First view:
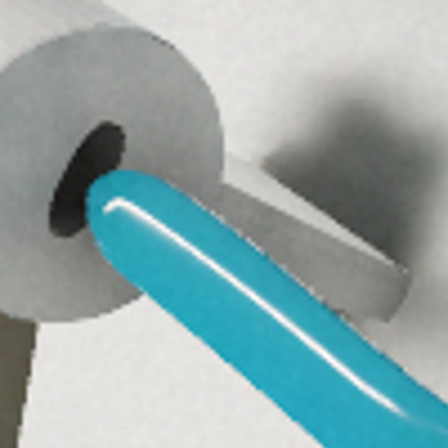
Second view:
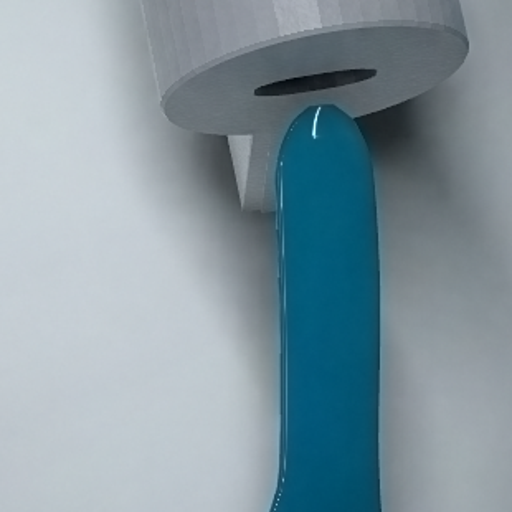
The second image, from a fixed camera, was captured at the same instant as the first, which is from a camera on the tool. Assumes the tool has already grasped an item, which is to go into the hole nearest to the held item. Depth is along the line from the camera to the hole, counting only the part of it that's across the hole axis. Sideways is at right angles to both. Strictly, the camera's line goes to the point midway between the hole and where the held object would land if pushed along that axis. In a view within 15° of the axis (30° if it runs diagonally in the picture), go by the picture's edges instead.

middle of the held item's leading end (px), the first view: (96, 187)
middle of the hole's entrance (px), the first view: (86, 180)
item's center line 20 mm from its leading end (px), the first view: (217, 289)
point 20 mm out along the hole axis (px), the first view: (164, 247)
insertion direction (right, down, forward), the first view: [-0.51, -0.32, 0.80]
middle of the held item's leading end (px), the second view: (322, 105)
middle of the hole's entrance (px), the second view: (315, 82)
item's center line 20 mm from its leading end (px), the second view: (325, 273)
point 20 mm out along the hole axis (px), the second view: (349, 242)
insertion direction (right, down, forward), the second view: [-0.17, -0.94, 0.30]
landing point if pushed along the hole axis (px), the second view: (317, 81)
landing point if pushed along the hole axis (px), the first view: (85, 177)
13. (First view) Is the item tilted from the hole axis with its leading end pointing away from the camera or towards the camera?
towards
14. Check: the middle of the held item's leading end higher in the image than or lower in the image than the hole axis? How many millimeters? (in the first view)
0.1 mm higher
